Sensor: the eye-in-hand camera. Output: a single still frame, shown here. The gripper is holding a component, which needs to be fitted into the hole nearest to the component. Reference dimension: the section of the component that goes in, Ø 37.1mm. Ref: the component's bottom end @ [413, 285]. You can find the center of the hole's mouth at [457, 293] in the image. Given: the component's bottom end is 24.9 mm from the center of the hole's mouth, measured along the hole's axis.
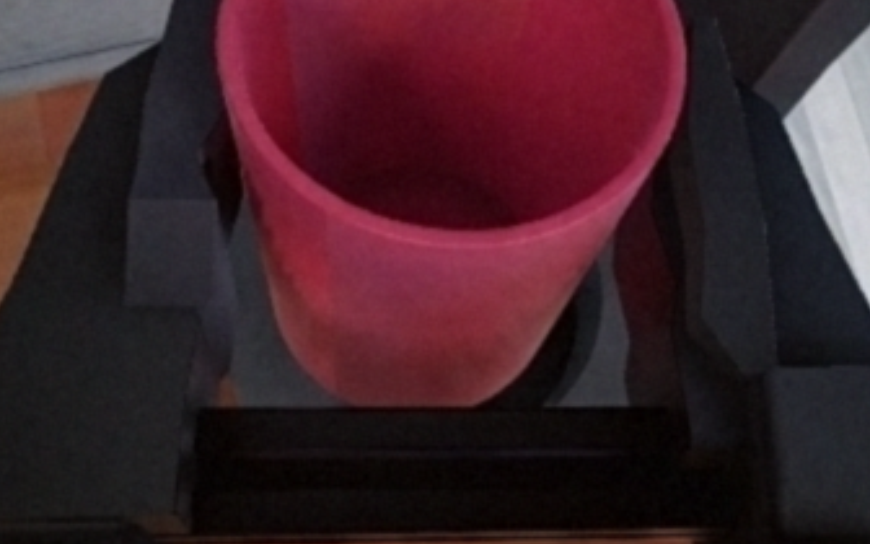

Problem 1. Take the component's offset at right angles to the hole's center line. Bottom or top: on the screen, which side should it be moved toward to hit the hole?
top

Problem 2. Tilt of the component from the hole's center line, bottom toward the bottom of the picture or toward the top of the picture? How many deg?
16° down

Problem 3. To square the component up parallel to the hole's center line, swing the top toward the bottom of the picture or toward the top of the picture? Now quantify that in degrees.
16° down

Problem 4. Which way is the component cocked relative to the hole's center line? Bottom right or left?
Left

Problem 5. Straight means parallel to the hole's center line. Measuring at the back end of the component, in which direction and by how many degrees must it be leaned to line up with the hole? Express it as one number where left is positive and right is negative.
+2°

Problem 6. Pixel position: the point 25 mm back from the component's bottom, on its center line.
[430, 190]

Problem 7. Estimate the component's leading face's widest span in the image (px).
278

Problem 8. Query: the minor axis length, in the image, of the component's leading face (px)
256

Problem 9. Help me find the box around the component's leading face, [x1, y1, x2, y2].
[272, 164, 550, 421]

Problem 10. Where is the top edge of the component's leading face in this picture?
[413, 163]

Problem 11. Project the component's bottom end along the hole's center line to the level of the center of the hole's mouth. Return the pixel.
[407, 309]
